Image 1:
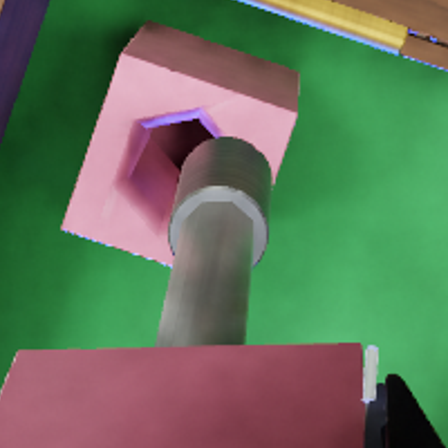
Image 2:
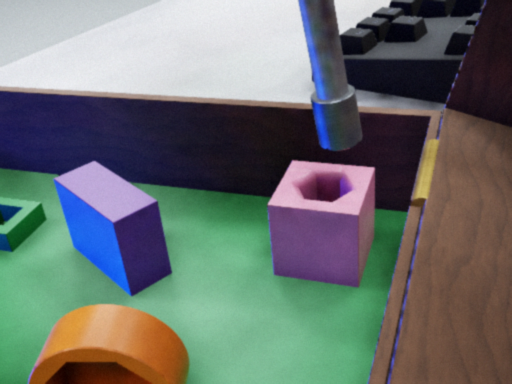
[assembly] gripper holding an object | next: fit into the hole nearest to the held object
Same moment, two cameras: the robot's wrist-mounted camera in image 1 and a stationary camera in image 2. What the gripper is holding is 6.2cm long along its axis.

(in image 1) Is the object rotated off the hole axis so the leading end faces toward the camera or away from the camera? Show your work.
If it were straight, the object would be seen about 18° from end-on
It's seen about 26° from end-on
Its tail end leans 26 - 18 = 8° away from the camera, so its leading end points toward the camera
So: Toward
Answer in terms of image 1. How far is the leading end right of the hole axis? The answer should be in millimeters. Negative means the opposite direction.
6.2
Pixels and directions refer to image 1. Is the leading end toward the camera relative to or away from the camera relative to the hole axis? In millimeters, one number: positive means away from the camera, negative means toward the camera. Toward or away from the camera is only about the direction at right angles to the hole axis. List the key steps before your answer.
Image 1: leading end at [226, 179], hole at [179, 171]
Image 2: leading end at [340, 140], hole at [322, 185]
Let g be the gap along the axis, d the offset away from image 1's camera, and s the offset to the right in image 1
s ≈ 6.2 mm
In image 1 it looks -1.1 mm out along the axis: 0.31 g + 0.95 d - 0.05 s = -1.1
In image 2 it looks 11.7 mm out along the axis: 0.85 g + 0.11 d - 0.51 s = 11.7
Solving: g = 18.4 mm, d = -6.8 mm
So: -6.8
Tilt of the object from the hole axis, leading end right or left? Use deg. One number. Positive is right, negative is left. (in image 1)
-2
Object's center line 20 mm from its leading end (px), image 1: [213, 262]
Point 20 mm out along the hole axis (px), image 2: [320, 123]
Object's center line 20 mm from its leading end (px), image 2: [328, 70]
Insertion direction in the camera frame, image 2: [0.09, 0.85, 0.53]
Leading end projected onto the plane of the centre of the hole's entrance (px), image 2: [342, 198]
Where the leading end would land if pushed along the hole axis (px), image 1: [236, 137]
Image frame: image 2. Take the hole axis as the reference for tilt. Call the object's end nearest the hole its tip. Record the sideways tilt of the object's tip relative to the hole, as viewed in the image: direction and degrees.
Right, 8°
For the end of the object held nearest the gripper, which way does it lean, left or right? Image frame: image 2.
left
